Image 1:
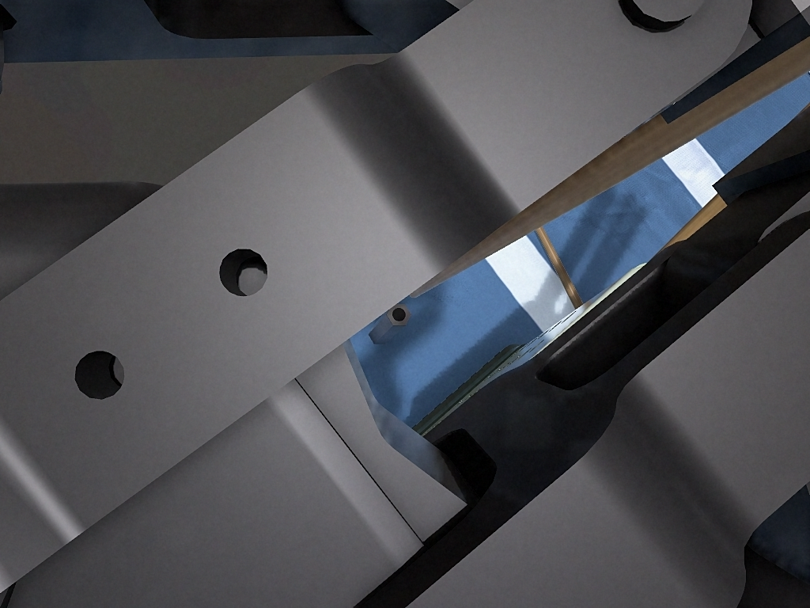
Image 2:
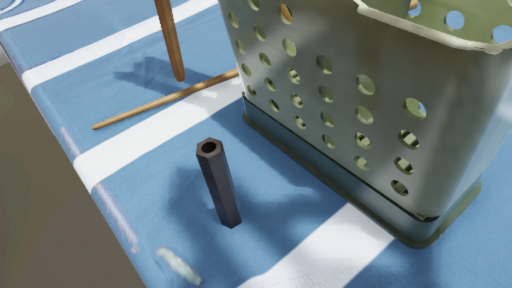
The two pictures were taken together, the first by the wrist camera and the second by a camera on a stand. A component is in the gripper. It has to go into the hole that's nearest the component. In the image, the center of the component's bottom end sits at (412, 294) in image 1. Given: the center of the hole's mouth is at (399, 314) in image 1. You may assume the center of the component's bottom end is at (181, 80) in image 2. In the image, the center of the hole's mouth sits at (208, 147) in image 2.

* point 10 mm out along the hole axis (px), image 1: (403, 310)
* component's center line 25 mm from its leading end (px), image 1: (427, 284)
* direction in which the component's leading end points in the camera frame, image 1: [-0.22, 0.14, 0.97]
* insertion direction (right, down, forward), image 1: [-0.20, 0.21, 0.96]
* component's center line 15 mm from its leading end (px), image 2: (171, 40)
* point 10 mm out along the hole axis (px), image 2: (203, 129)
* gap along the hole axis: 34 mm
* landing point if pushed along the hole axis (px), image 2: (204, 149)
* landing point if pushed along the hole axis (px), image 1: (396, 310)

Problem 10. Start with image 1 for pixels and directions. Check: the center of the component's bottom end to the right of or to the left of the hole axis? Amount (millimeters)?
left, 1 mm

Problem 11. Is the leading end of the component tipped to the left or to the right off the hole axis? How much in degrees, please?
left, 1°

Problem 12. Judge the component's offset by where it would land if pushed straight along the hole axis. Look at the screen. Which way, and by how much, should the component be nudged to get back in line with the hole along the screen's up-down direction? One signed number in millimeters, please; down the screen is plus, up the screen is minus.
+2 mm

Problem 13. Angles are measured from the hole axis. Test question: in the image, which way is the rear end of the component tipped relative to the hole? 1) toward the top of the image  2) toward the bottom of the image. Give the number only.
2
